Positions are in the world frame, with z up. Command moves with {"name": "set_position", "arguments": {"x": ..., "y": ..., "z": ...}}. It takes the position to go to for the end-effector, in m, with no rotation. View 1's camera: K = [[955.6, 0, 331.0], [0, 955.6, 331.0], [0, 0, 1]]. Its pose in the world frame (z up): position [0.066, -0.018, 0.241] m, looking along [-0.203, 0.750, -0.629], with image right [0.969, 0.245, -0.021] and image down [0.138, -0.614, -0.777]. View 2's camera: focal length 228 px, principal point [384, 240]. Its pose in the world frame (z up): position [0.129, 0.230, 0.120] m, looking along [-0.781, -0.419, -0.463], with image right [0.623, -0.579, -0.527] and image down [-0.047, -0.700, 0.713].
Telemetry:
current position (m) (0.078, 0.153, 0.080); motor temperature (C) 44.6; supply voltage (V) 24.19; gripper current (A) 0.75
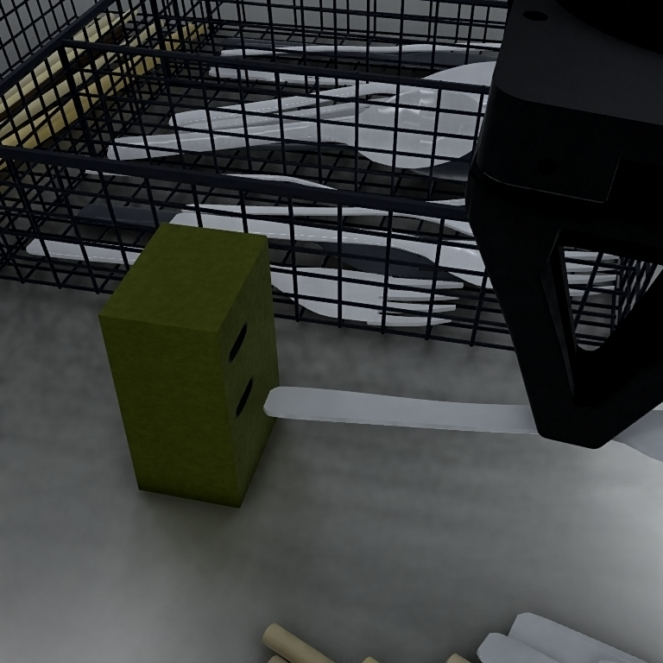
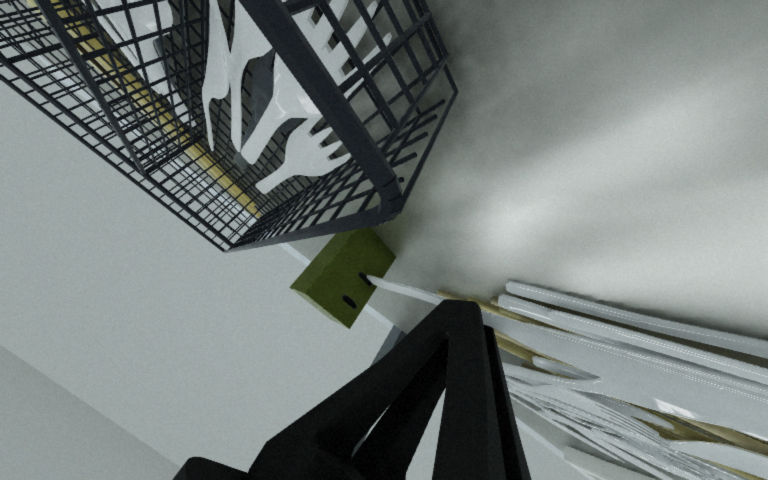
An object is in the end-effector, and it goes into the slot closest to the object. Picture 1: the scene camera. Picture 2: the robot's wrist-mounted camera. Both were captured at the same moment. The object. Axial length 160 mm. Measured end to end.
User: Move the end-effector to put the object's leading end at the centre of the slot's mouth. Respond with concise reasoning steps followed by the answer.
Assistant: Now at (0.078, 0.153, 0.080)
Move by (-0.006, 0.000, 0.000)
x: 0.078 - 0.006 = 0.072
y: 0.153 + 0.000 = 0.153
z: 0.080 + 0.000 = 0.080
So: {"name": "set_position", "arguments": {"x": 0.072, "y": 0.153, "z": 0.080}}

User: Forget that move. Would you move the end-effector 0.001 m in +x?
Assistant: {"name": "set_position", "arguments": {"x": 0.079, "y": 0.153, "z": 0.080}}

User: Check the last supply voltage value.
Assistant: 24.19 V
